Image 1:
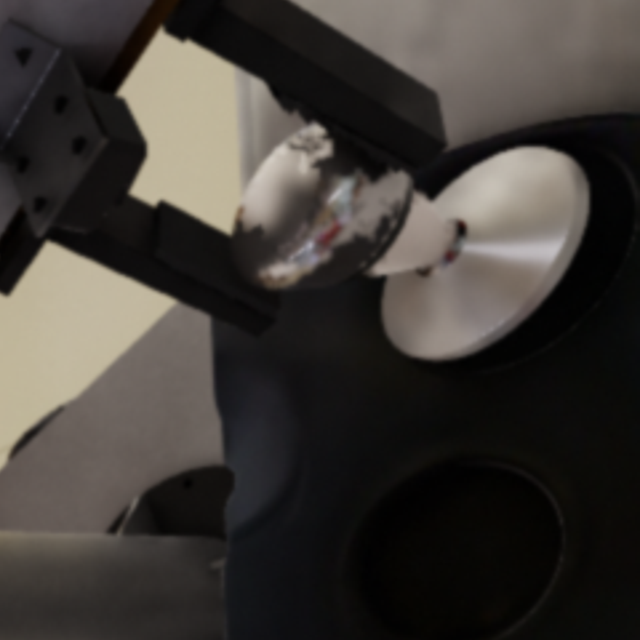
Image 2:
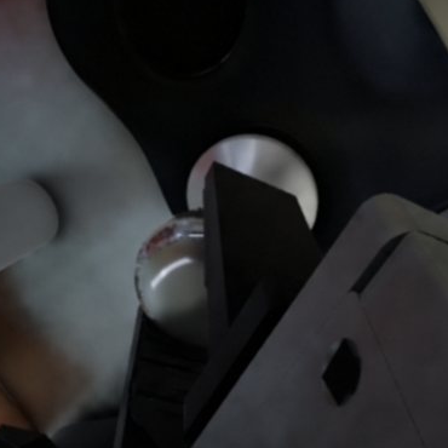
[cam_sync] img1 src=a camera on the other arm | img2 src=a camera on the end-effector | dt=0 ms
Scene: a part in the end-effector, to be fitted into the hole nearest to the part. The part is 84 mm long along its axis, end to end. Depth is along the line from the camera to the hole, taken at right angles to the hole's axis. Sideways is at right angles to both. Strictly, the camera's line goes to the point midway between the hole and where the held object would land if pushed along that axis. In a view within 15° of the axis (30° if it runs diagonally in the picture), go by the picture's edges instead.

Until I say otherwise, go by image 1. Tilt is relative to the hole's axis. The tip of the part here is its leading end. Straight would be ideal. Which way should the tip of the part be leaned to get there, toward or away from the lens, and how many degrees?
Away from the lens, 14°

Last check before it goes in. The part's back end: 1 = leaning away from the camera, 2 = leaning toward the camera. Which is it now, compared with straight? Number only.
1
